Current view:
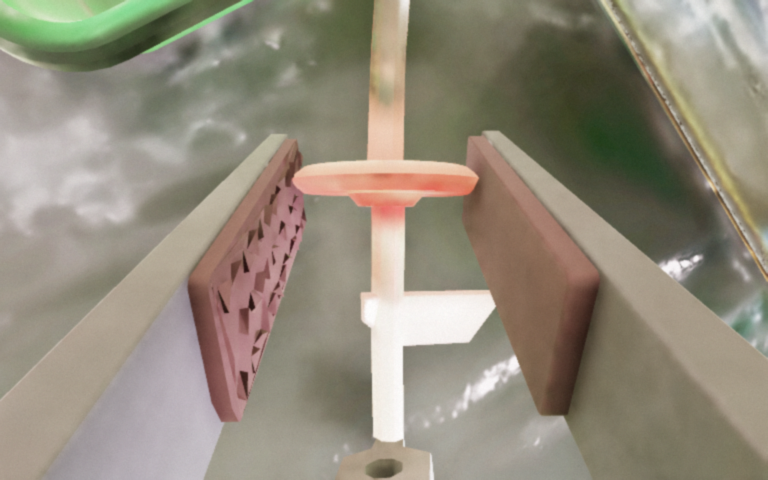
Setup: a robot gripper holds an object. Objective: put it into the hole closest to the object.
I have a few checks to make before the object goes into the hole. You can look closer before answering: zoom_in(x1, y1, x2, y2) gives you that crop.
zoom_in(270, 250, 500, 480)
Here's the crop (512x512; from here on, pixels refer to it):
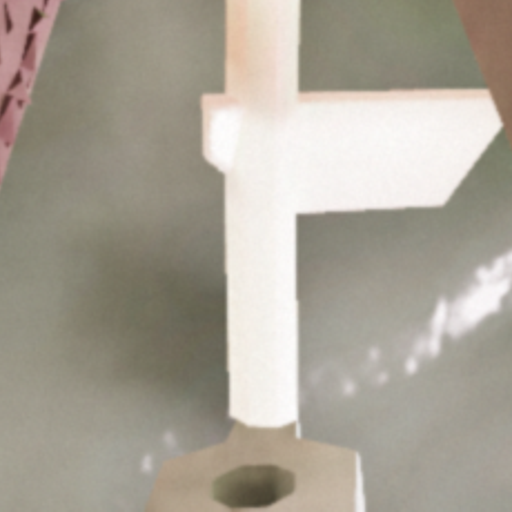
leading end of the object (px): (263, 412)
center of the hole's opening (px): (252, 485)
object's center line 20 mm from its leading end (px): (265, 206)
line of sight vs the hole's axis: 63°
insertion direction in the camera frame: [0.11, 0.99, 0.01]
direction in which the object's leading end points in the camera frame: [-0.01, 1.00, 0.06]
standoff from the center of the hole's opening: 6.9 mm
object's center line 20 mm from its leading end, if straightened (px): (240, 204)
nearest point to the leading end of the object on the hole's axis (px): (245, 414)
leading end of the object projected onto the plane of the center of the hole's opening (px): (270, 483)
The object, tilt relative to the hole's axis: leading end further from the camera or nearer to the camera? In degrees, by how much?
further, 4°
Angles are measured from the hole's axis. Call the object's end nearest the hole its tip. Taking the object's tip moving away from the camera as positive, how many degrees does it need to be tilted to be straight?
-4°
